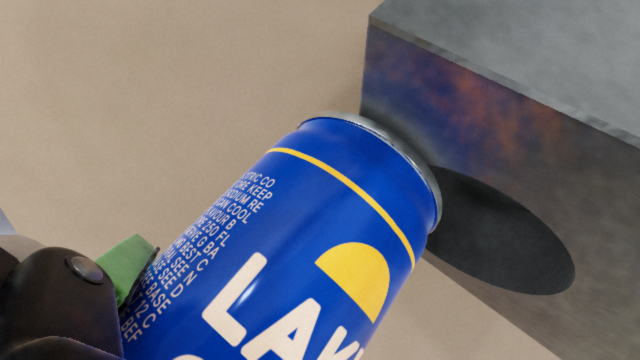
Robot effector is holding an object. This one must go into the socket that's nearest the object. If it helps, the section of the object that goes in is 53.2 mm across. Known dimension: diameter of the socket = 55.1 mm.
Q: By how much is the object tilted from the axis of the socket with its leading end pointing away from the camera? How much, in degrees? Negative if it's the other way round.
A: 3.9
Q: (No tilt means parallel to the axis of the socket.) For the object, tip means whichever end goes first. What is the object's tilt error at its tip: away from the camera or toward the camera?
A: The tip is off by 3.9° away from the camera.
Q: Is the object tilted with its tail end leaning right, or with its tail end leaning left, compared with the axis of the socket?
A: Right
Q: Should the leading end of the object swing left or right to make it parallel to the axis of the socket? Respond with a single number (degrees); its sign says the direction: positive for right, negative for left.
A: 2.6
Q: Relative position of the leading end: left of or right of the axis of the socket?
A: Left
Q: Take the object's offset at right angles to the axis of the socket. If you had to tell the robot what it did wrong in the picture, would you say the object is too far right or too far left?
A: I'd say it's too far left.
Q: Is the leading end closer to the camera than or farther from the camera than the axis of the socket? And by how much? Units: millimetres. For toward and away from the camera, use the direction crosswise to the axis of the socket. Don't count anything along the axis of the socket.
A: 0.6 mm closer
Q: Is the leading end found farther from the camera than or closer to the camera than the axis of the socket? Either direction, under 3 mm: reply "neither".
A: neither
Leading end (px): (365, 174)
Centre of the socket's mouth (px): (456, 231)
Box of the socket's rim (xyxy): [378, 163, 575, 295]
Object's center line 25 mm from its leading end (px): (317, 233)
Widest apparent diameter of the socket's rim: 219 px
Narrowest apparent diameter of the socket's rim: 89 px
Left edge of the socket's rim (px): (379, 177)
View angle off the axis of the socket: 64.1°
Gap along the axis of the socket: 2.3 mm
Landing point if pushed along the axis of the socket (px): (369, 169)
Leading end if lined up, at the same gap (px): (452, 237)
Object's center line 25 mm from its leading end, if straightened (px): (314, 233)
